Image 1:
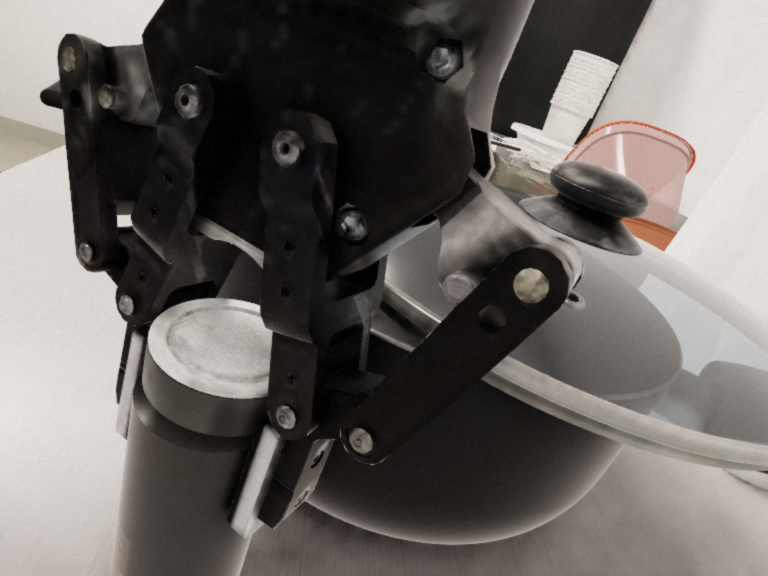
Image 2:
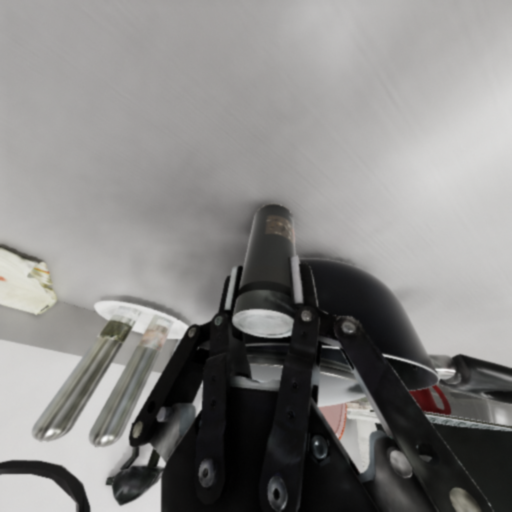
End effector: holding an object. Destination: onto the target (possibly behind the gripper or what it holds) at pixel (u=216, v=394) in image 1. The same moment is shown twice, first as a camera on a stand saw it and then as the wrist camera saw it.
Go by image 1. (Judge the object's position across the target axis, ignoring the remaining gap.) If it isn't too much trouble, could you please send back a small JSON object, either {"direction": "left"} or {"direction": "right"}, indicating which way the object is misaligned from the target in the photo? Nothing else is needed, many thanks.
{"direction": "right"}
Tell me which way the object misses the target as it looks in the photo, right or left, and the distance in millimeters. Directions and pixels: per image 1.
Right, 1.7 millimeters
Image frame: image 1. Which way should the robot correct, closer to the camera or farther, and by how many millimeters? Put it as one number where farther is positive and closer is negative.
-0.9 mm
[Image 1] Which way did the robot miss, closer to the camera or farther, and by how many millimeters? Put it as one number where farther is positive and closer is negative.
+0.9 mm
